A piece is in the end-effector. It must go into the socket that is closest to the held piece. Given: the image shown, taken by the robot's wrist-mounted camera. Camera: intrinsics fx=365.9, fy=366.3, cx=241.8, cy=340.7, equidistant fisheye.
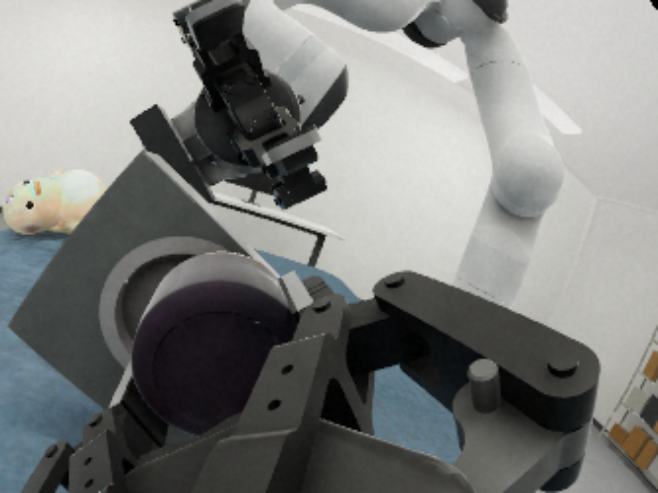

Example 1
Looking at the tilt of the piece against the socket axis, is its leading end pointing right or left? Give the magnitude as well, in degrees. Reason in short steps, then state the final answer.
Leading end at (222, 320)
30 mm back along its center line: (220, 354)
If it were straight, that would be at (220, 354)
The difference has a component of 0.3 px right
At about 2.98 px/mm, that's 0.3 / 2.98 = 0.1 mm
Its tail end leans asin(0.1 / 30) = 0° that way
Final answer: 0 degrees

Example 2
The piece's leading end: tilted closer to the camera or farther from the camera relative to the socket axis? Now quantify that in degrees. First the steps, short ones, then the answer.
If it were straight, the piece would be seen about 22° from end-on
It's seen about 22° from end-on
Its tail end leans 22 - 22 = 0°
Final answer: 0 degrees

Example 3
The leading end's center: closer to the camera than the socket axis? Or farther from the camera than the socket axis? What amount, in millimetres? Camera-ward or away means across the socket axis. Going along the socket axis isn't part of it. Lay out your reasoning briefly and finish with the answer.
Leading end at (222, 320), socket at (181, 321)
Gap along the axis ≈ 9.4 mm
Pushed straight in, it lands at (222, 312)
Its miss has a component of 16.3 px closer to the camera
Scale that way ≈ 2.14 px/mm
Offset = 16.3 / 2.14 = 7.6 mm
Final answer: closer, 7.6 mm

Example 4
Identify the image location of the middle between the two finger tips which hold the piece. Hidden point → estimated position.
(222, 338)

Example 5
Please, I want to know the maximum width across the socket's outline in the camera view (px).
137 px

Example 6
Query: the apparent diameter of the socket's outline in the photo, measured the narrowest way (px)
125 px

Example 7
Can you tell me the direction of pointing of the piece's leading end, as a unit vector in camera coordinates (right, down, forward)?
[-0.03, -0.43, 0.90]

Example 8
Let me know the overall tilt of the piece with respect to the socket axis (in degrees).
0 degrees
